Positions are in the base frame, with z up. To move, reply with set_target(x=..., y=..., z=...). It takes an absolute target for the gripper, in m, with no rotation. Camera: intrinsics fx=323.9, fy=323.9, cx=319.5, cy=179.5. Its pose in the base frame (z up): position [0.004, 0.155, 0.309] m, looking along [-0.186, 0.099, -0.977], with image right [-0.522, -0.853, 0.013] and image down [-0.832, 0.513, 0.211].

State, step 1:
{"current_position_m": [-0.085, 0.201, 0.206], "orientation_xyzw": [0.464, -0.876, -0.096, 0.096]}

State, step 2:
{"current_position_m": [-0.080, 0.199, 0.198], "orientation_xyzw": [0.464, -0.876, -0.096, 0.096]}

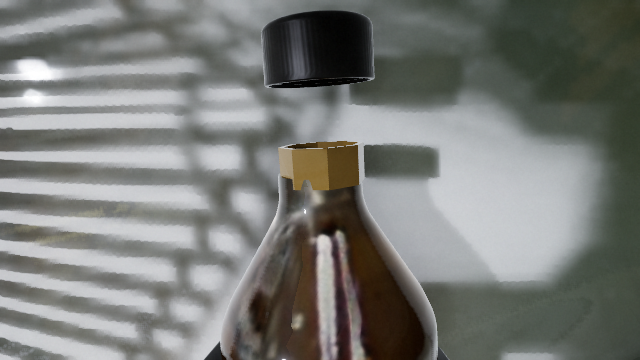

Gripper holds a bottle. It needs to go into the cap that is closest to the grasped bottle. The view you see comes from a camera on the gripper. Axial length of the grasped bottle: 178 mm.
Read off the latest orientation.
[0.464, -0.876, -0.096, 0.096]
